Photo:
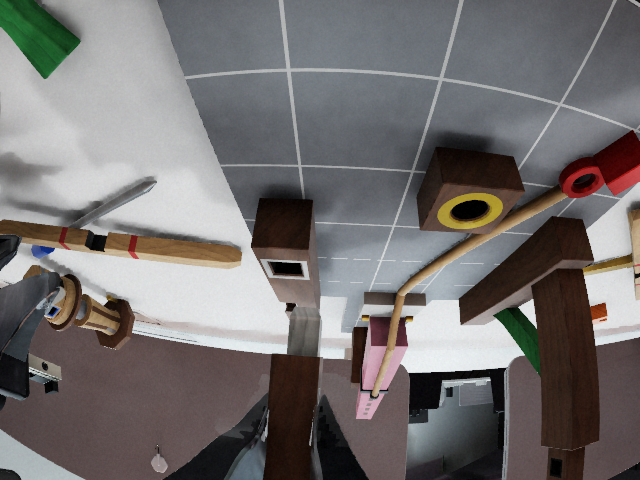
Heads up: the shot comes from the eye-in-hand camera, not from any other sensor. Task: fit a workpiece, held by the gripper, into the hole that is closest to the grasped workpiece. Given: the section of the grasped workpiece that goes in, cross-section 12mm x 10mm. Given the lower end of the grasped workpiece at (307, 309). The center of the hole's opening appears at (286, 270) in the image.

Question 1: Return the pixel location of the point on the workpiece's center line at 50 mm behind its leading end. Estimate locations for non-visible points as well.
(296, 451)
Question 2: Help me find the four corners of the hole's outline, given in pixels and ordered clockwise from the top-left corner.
(267, 261), (300, 263), (303, 277), (273, 275)
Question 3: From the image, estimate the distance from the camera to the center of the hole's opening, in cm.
11.3 cm
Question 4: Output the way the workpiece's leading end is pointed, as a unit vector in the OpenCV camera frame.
[0.07, -0.93, 0.35]
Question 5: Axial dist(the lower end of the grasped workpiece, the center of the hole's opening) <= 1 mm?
no
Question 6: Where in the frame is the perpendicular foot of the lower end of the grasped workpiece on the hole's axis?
(282, 306)
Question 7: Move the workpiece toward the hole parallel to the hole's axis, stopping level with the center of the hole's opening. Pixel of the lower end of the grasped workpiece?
(310, 273)
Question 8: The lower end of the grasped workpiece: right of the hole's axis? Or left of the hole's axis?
right
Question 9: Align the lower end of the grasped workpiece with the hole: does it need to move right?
no
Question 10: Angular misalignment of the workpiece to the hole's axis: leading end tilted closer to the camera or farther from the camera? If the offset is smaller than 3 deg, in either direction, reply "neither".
closer
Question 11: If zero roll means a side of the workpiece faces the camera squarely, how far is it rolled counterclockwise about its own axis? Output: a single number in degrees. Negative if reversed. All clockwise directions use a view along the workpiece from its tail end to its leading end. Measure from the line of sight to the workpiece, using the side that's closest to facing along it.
6
